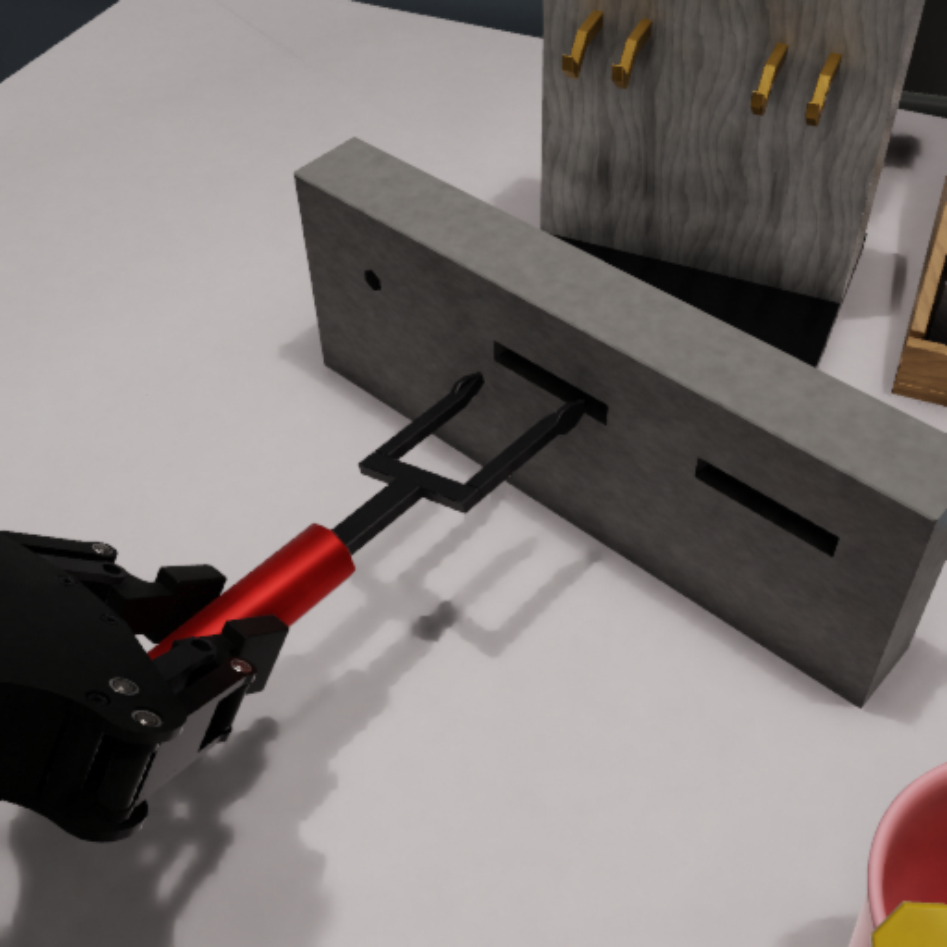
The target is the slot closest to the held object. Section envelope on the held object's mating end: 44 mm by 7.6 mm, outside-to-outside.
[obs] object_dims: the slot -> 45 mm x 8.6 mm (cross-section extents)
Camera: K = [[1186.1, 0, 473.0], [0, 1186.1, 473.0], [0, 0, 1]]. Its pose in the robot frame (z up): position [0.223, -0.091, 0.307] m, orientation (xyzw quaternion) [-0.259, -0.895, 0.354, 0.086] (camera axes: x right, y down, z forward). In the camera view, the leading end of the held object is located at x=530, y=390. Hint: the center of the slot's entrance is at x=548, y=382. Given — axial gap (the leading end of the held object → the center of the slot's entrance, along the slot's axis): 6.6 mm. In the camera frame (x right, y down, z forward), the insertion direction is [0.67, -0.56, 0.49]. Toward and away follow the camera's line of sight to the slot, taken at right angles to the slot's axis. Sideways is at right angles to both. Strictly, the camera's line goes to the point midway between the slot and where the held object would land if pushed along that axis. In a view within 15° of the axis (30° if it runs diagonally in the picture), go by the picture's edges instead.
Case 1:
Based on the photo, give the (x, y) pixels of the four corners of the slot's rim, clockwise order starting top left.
x=493, y=339, x=608, y=405, x=606, y=425, x=493, y=360
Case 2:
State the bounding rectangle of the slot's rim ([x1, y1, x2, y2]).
[493, 339, 608, 425]
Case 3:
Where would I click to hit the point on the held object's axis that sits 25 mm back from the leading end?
x=475, y=434
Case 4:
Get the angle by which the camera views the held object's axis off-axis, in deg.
55
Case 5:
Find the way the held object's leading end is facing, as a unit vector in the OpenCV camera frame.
[0.67, -0.55, 0.50]
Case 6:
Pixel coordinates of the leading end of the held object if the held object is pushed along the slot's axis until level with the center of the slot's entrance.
x=544, y=379
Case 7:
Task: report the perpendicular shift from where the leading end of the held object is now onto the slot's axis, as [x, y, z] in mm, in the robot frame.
[-0.5, 1.7, -0.2]
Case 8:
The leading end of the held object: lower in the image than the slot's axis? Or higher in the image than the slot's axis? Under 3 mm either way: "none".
none
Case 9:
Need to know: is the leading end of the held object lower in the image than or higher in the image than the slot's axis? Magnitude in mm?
2 mm higher
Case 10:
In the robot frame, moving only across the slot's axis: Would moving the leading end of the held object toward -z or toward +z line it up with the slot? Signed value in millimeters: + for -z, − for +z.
0
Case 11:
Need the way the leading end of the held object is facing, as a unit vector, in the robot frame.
[-0.96, -0.28, -0.01]
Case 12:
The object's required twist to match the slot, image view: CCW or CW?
CW
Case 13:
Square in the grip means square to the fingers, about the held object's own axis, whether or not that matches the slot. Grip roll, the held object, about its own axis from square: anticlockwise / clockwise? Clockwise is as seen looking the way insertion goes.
anticlockwise
